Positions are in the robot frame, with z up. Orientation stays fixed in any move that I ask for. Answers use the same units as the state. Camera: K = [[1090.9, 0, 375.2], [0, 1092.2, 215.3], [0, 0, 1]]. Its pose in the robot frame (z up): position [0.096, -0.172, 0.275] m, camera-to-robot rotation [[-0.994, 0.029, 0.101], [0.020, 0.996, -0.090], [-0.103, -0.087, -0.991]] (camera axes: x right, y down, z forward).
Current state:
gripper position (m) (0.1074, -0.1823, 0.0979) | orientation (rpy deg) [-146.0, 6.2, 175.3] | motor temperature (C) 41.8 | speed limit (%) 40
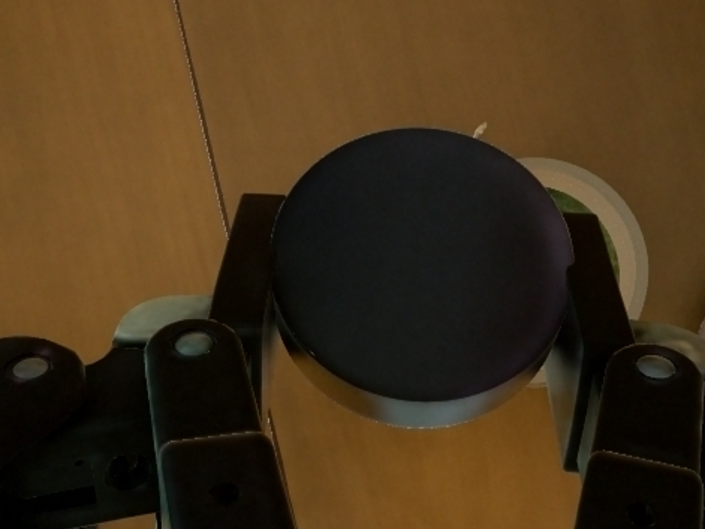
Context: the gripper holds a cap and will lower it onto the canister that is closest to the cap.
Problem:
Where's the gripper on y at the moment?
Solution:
-0.1823
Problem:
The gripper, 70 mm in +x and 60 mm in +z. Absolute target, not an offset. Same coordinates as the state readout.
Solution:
(0.1774, -0.1823, 0.1579)
